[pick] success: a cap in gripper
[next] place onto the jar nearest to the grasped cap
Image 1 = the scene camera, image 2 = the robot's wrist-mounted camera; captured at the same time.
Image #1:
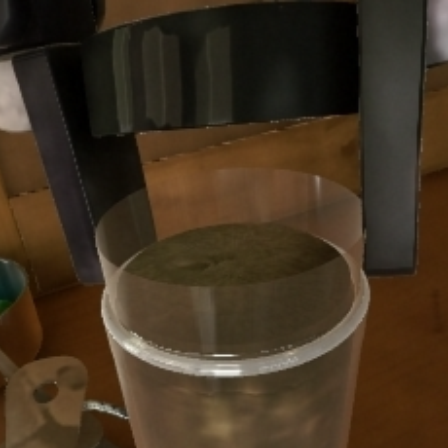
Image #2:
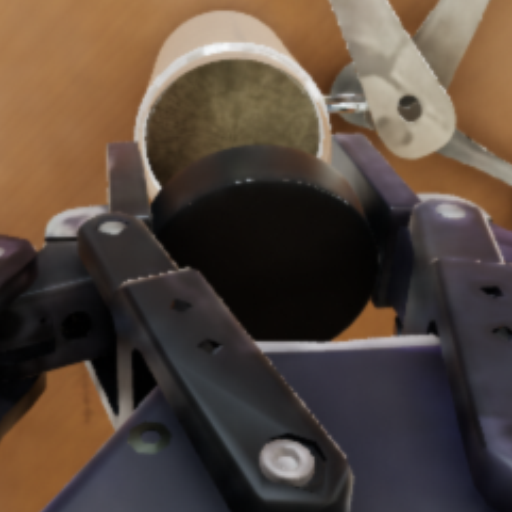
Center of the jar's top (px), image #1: (231, 273)
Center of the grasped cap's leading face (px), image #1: (230, 124)
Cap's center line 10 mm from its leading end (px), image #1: (227, 54)
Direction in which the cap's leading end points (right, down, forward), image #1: [0.08, 0.91, 0.40]
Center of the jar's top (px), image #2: (231, 142)
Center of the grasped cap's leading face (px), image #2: (251, 240)
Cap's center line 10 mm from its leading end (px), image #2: (258, 272)
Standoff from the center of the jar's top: 18 mm
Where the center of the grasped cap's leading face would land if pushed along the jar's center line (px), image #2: (245, 209)
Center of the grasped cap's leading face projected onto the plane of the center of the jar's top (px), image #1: (235, 229)
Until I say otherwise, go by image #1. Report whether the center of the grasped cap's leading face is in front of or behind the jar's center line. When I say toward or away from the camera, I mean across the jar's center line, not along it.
Behind
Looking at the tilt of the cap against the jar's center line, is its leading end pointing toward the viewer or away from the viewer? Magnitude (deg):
Toward, 15 degrees
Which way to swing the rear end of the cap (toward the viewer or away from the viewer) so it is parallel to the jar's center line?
Toward
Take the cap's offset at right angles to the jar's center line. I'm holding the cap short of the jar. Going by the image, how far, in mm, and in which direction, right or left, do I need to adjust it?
1 mm, left
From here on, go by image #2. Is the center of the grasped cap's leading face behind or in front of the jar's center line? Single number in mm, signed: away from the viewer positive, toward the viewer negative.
16
